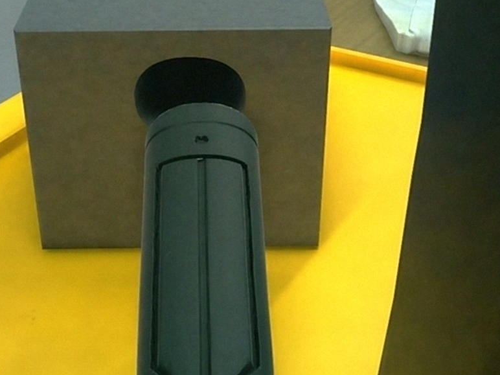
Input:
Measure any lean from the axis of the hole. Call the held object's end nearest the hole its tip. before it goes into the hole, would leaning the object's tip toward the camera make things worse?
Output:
yes

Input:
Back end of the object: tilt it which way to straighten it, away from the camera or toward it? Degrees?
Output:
Toward the camera, 7°

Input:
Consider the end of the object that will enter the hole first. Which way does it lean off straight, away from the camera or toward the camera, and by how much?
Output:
Toward the camera, 7°

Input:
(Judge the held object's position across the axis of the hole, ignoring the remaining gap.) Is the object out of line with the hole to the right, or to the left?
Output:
right

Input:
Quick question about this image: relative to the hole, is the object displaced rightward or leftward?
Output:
It's displaced rightward.

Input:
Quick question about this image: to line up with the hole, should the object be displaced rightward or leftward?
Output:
It should be displaced leftward.

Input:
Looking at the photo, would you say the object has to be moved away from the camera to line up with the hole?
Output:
Yes

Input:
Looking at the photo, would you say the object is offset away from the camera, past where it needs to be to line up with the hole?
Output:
No
